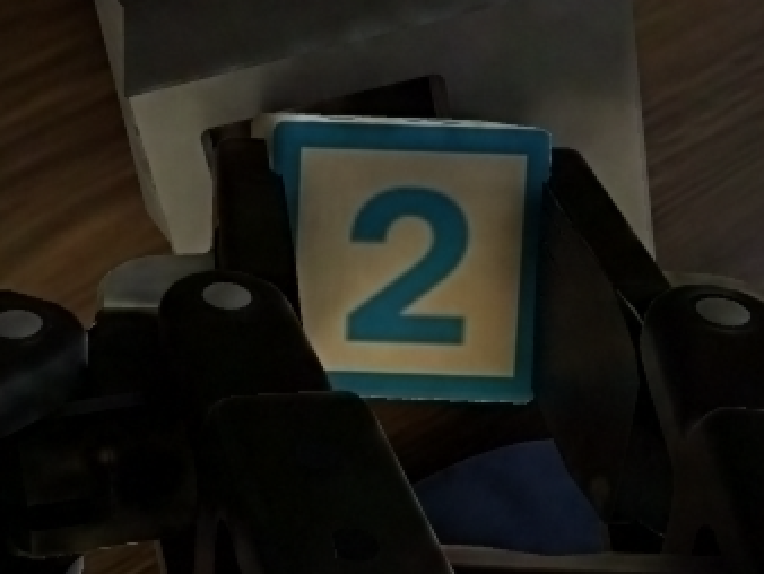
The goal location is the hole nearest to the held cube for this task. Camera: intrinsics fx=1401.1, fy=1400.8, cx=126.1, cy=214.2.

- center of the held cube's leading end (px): (362, 232)
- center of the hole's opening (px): (342, 204)
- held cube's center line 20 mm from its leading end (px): (390, 252)
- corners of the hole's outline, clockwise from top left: (198, 131), (443, 71), (478, 273), (252, 323)
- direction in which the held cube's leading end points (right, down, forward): [0.01, -0.10, 1.00]
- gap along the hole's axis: 8.1 mm
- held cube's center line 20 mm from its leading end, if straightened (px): (387, 323)
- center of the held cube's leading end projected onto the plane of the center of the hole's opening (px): (353, 201)
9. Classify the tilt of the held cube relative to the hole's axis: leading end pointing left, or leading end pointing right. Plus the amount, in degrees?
left, 7°
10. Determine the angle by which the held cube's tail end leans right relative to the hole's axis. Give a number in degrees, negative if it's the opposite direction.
7
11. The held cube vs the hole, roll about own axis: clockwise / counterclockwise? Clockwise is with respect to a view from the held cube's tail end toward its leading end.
clockwise
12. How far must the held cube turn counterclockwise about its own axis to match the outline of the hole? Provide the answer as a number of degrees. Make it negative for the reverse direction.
17
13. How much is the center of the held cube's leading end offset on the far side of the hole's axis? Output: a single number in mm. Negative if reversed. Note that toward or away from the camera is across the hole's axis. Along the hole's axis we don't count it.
0.0
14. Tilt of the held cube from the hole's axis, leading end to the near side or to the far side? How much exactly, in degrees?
far side, 25°
